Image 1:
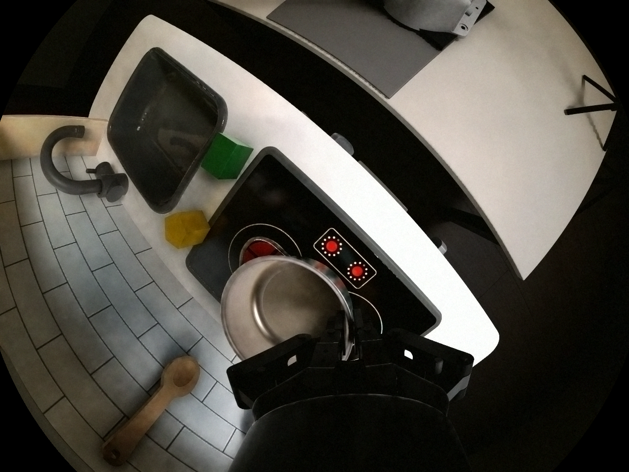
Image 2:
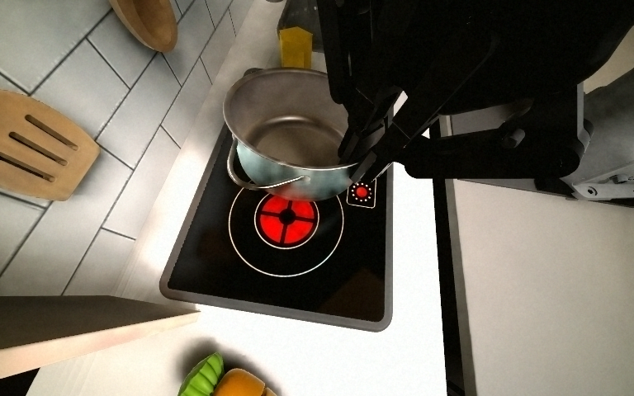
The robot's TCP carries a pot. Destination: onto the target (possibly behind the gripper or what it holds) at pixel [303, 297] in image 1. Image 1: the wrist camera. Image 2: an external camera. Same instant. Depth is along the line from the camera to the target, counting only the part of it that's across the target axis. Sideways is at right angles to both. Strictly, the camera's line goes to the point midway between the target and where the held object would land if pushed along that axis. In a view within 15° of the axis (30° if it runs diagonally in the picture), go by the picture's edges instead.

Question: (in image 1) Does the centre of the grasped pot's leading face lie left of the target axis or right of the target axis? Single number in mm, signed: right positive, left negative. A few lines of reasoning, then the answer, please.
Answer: Leading end at (299,308), target at (303,297)
Gap along the axis ≈ 21.3 mm
Pushed straight on, it lands at (304,298)
Its miss has a component of 1.5 px right
Scale that way ≈ 0.9 px/mm
Offset = 1.5 / 0.9 = 1.7 mm
=> +1.7

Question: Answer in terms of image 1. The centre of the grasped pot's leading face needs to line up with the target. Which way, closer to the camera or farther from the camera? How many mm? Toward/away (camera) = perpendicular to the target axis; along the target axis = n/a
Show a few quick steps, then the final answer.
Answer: Image 1: leading end at (299,308), target at (303,297)
Image 2: leading end at (300,157), target at (302,167)
Let g be the gap along the axis, d the offset away from image 1's camera, and s the offset to the right in image 1
s ≈ 1.7 mm
In image 1 it looks 12.2 mm out along the axis: 0.52 g + 0.85 d - 0.01 s = 12.2
In image 2 it looks -1.0 mm across the axis (right is positive): -0.99 d + 0.16 s = -1.0
Solving: g = 21.4 mm, d = 1.3 mm
=> Closer, 1.3 mm

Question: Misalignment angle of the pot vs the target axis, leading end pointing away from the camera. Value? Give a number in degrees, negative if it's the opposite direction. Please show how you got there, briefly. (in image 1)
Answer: Leading end at (299,308)
50 mm back along its center line: (280,326)
If it were straight, that would be at (285,337)
The difference has a component of 6.5 px closer to the camera
At about 0.87 px/mm, that's 6.5 / 0.87 = 7.5 mm
Its back end leans asin(7.5 / 50) = 9° that way, so its leading end points farther from the camera
=> +9
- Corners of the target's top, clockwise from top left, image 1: (267,151), (439,321), (330,390), (187,264)
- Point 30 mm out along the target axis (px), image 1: (296,311)
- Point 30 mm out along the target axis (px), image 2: (301,150)
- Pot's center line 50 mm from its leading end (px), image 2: (308,112)
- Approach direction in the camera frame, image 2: [-0.05, 0.40, 0.92]
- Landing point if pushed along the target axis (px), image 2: (301,169)
